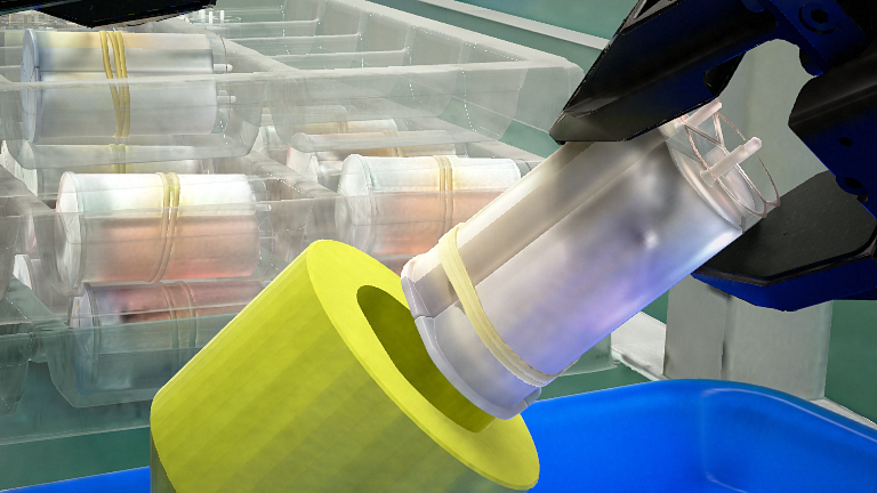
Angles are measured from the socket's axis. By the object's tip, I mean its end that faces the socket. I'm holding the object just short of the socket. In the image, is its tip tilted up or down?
Up
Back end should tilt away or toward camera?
away
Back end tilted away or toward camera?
toward
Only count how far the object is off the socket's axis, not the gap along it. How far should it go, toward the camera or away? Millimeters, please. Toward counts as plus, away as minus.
-3 mm
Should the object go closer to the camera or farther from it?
Farther
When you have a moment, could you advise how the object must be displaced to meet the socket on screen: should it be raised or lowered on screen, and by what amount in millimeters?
Raised, 3 mm
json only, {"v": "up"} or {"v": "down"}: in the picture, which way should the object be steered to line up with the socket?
{"v": "up"}
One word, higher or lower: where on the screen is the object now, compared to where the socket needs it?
lower
